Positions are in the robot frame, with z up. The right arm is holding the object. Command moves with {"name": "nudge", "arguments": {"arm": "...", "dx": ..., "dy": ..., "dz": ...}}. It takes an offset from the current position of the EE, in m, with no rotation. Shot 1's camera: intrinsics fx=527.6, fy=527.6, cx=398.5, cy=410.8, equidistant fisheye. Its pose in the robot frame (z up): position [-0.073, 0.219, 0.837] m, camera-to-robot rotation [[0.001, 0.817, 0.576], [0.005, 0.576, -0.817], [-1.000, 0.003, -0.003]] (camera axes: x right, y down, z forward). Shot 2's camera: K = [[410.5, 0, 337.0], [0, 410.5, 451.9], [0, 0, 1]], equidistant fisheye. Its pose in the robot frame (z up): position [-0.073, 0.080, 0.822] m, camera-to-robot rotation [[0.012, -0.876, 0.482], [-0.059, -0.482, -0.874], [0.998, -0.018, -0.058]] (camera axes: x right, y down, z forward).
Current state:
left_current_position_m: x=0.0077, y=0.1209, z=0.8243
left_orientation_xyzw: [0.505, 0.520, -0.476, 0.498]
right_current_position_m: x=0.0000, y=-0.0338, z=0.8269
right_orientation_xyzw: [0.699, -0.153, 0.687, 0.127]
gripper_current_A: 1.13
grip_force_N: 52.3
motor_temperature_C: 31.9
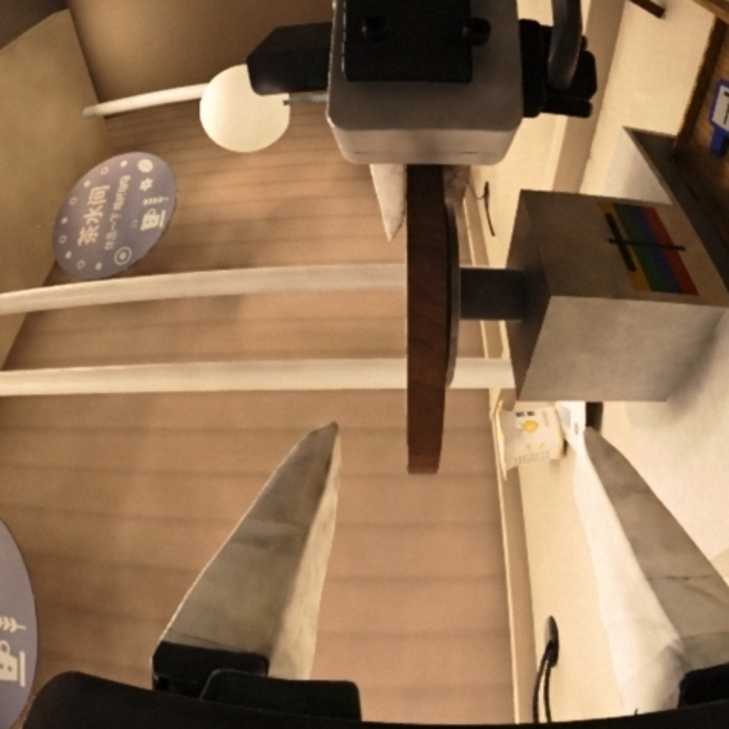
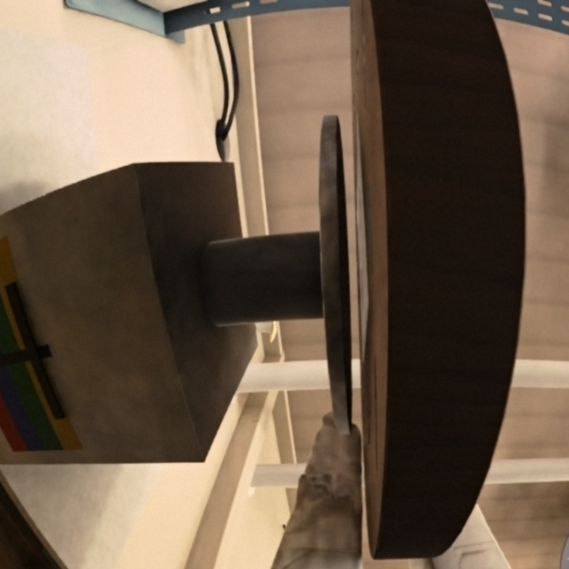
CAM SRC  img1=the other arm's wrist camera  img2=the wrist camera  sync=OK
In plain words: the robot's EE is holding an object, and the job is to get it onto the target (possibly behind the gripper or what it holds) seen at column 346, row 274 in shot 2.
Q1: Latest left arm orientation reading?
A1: [0.505, 0.520, -0.476, 0.498]

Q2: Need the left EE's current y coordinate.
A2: 0.1209

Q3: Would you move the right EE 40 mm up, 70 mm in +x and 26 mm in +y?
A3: {"name": "nudge", "arguments": {"arm": "right", "dx": 0.0700, "dy": 0.0260, "dz": 0.0400}}
